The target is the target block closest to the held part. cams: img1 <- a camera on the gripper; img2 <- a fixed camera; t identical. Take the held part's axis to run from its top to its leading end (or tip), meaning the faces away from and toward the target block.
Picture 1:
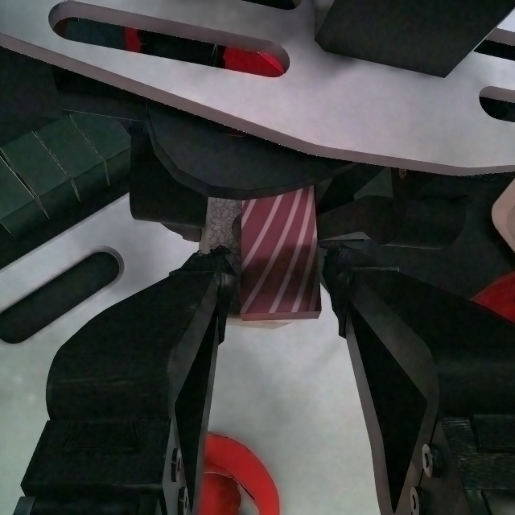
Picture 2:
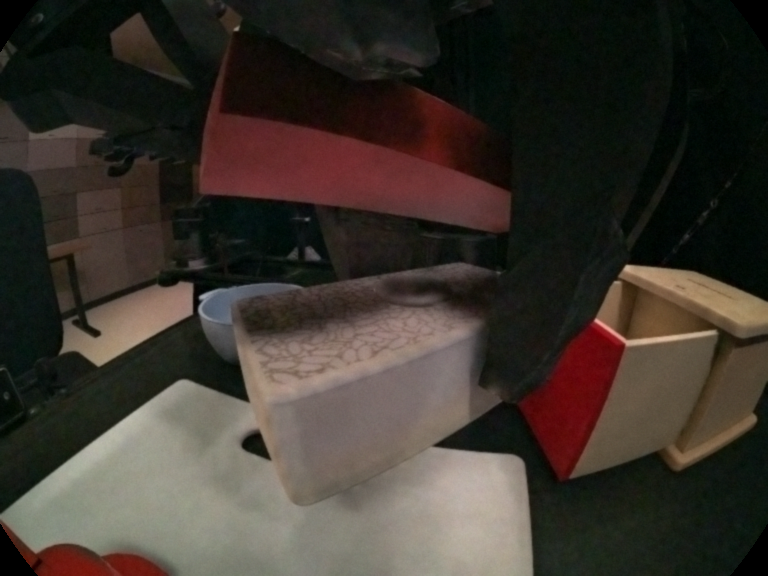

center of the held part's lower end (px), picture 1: (278,218)
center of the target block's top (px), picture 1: (252,228)
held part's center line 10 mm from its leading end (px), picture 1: (278,204)
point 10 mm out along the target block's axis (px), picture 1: (258,220)
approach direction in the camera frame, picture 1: [-0.23, 0.25, 0.94]
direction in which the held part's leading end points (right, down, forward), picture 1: [0.04, 0.40, 0.92]
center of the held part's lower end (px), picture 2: (432,199)
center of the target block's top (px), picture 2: (414,283)
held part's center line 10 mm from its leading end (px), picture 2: (429,149)
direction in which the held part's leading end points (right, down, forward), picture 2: [0.02, 1.00, -0.01]
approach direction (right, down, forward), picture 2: [-0.02, 0.96, 0.29]
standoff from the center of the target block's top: 16.9 mm
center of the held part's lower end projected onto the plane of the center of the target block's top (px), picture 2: (428,291)
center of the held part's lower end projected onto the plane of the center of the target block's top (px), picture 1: (266,232)
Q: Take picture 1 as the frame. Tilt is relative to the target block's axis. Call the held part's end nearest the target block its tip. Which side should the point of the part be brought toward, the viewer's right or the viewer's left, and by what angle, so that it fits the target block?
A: The viewer's left, 15°
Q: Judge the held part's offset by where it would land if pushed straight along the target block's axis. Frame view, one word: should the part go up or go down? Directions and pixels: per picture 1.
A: up
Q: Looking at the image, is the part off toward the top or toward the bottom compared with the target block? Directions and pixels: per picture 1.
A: It's off toward the bottom of the image.
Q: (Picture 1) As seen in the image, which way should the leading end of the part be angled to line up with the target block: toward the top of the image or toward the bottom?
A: top
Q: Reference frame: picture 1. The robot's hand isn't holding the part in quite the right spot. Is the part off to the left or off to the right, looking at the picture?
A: It's off to the right.
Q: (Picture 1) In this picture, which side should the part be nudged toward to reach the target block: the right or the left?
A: It should be nudged toward the left.
